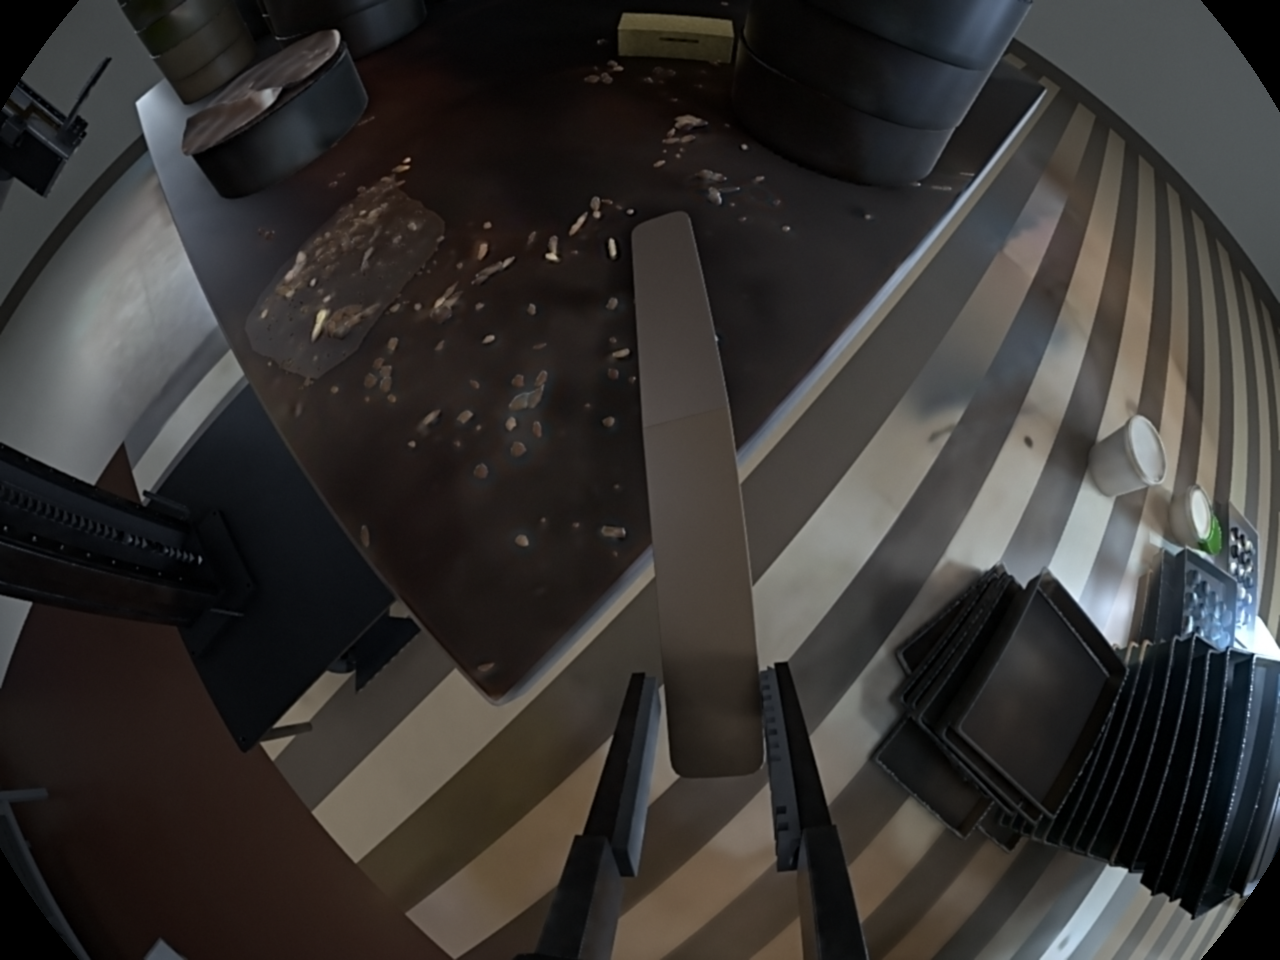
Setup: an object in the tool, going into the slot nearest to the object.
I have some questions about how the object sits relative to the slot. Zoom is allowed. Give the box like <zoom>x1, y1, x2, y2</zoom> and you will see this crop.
<zoom>420, 0, 970, 550</zoom>
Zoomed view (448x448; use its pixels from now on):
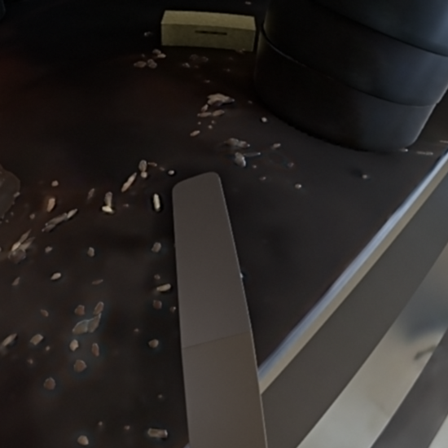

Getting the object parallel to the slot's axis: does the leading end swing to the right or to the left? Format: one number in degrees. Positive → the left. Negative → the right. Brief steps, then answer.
Leading end at (194, 177)
50 mm back along its center line: (202, 233)
If it were straight, that would be at (188, 243)
The difference has a component of 12.8 px to the right
At about 1.99 px/mm, that's 12.8 / 1.99 = 6.4 mm
Its rear end leans asin(6.4 / 50) = 7° that way, so its leading end points to the left
=> -7

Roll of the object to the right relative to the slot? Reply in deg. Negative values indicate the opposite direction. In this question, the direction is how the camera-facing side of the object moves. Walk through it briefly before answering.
Across its leading end, its midline runs from (176, 183) to (212, 171)
Matched to the slot, that would run from (175, 177) to (213, 177)
So it's rolled about 23° to the left
=> -23

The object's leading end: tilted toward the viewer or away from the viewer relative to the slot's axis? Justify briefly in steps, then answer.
If it were straight, the object would be seen about 43° from end-on
It's seen about 35° from end-on
Its rear end leans 43 - 35 = 8° toward the viewer, so its leading end points away from the viewer
=> away

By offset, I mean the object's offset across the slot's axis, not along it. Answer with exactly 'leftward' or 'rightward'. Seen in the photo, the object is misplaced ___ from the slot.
leftward

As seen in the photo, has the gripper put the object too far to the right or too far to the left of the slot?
It has put it too far to the left.

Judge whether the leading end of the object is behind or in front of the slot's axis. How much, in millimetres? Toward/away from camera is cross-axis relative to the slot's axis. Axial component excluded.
in front, 2.3 mm

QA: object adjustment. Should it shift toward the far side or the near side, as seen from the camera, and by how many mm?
Far side, 2.3 mm

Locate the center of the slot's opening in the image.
(211, 32)

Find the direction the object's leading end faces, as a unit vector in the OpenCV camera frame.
[-0.05, -0.90, 0.44]

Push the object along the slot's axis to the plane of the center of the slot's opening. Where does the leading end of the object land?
(208, 30)
